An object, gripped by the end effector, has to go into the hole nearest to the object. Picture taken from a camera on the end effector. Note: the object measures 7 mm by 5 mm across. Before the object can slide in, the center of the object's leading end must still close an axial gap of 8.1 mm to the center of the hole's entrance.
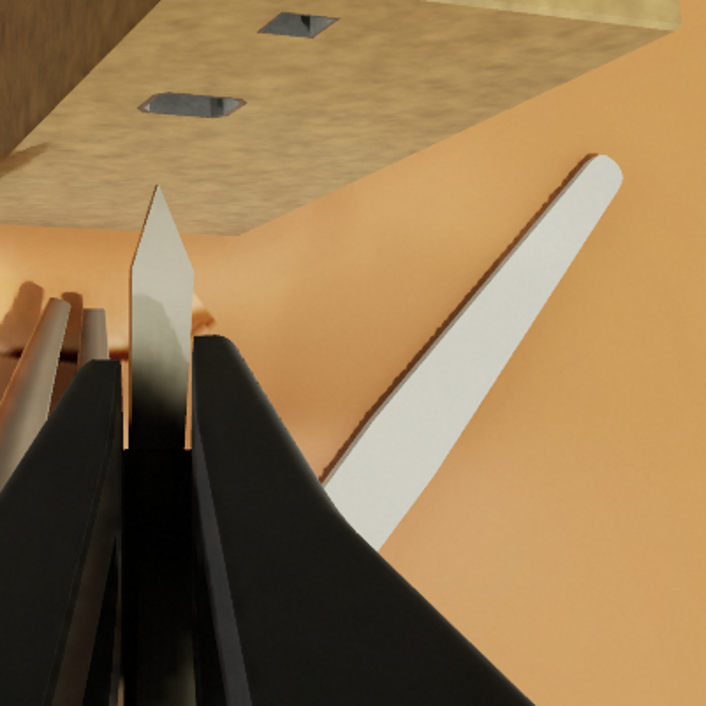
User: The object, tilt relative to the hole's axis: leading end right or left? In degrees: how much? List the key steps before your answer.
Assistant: Leading end at [157, 184]
30 mm back along its center line: [156, 520]
If it were straight, that would be at [163, 520]
The difference has a component of 6.9 px left
At about 11.5 px/mm, that's 6.9 / 11.5 = 0.6 mm
Its back end leans asin(0.6 / 30) = 1° that way, so its leading end points right
So: right, 1°
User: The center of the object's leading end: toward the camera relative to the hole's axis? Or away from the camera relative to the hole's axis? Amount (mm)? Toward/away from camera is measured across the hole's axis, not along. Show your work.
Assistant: Leading end at [157, 184], hole at [191, 105]
Gap along the axis ≈ 8.1 mm
Pushed straight in, it lands at [156, 99]
Its miss has a component of 6.5 px toward the camera
Scale that way ≈ 2.99 px/mm
Offset = 6.5 / 2.99 = 2.2 mm
So: toward, 2.2 mm
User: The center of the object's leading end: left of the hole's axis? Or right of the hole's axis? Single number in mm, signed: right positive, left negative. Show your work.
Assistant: Leading end at [157, 184], hole at [191, 105]
Gap along the axis ≈ 8.1 mm
Pushed straight in, it lands at [156, 99]
Its miss has a component of 35.3 px left
Scale that way ≈ 10.65 px/mm
Offset = 35.3 / 10.65 = 3.3 mm
So: -3.3
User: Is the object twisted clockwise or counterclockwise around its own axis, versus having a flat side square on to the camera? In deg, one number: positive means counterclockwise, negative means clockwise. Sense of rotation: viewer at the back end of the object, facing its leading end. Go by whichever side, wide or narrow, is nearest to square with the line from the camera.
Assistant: -21
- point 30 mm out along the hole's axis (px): [199, 426]
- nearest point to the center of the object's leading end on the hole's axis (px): [193, 188]
